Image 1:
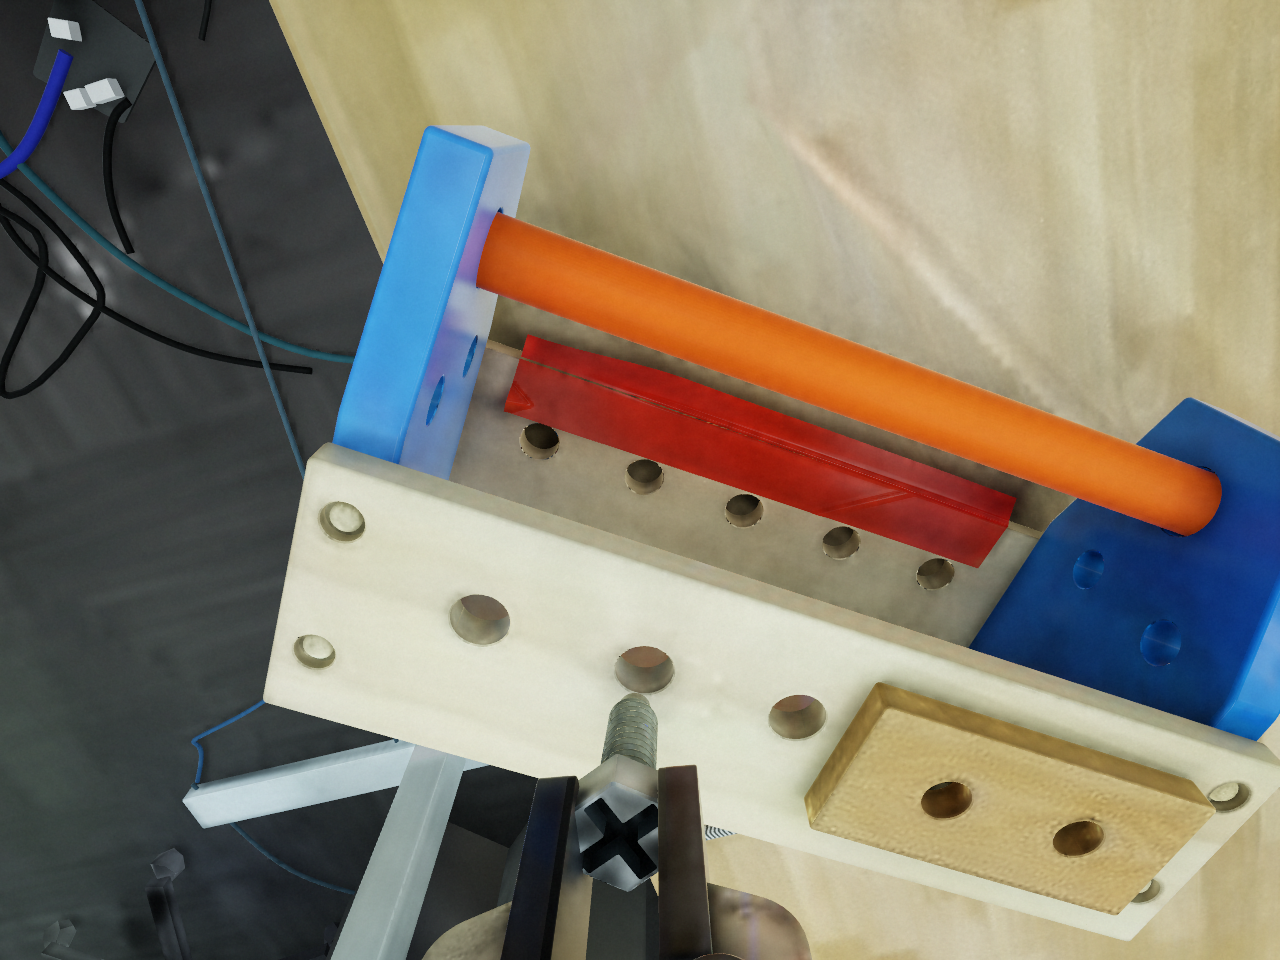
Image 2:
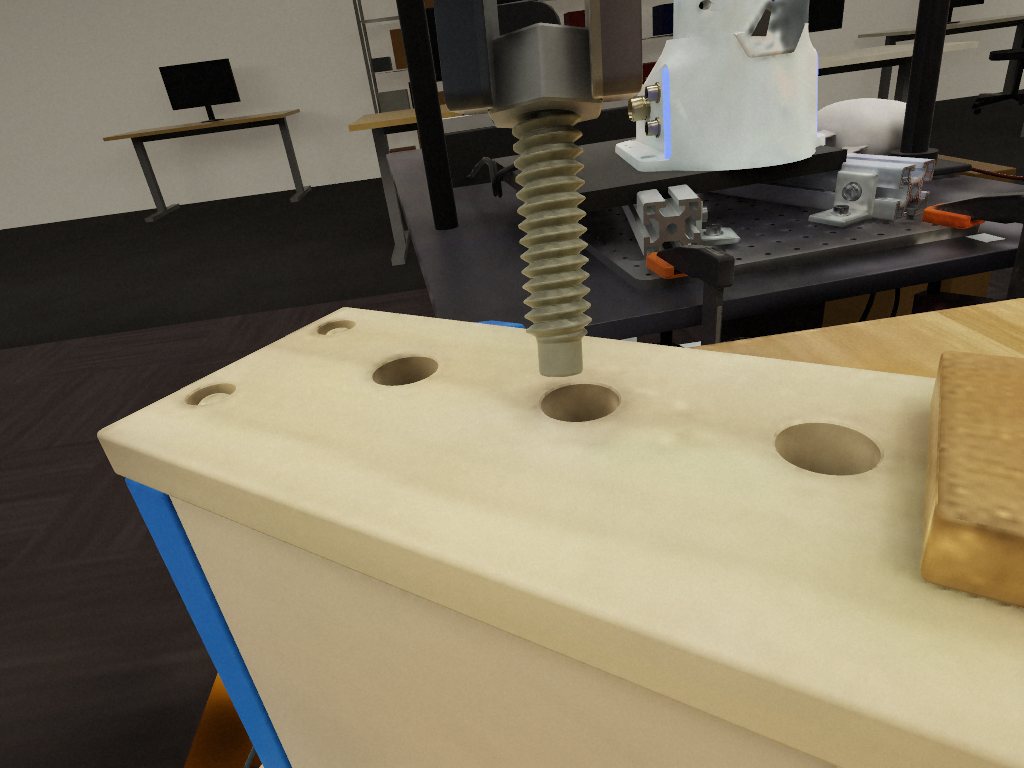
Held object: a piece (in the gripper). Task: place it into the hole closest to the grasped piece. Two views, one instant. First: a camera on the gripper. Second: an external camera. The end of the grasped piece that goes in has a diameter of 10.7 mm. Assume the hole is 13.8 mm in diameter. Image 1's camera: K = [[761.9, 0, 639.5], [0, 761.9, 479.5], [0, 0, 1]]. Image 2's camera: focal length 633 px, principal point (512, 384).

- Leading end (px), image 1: (634, 706)
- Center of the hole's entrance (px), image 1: (644, 670)
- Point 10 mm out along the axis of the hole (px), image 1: (643, 699)
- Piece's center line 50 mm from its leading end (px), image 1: (621, 834)
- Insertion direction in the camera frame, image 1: [0.02, -0.42, 0.91]
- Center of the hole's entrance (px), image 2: (579, 400)
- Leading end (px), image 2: (561, 374)
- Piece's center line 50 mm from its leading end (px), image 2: (542, 54)
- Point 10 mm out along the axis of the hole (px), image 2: (575, 349)
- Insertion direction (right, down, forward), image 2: [0.12, 0.88, 0.46]
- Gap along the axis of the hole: 8 mm
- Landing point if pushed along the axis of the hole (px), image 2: (564, 412)
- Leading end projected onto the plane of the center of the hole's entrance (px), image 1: (635, 685)

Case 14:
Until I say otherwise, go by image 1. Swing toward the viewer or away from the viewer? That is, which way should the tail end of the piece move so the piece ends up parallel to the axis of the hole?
Away

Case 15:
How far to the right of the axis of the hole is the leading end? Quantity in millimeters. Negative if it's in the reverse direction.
-2

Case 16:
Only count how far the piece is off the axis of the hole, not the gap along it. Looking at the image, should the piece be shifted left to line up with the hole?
No

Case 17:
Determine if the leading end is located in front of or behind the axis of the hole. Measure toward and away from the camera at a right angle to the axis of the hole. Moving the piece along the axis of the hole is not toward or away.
Behind

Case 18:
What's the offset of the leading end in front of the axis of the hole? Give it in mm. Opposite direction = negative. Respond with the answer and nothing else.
-4

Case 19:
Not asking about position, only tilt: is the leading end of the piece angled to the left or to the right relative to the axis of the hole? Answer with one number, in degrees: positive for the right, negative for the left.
1.5

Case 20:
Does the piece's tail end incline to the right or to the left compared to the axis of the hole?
Left

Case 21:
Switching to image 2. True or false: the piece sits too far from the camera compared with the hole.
False

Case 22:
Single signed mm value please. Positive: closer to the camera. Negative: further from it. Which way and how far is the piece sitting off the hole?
4
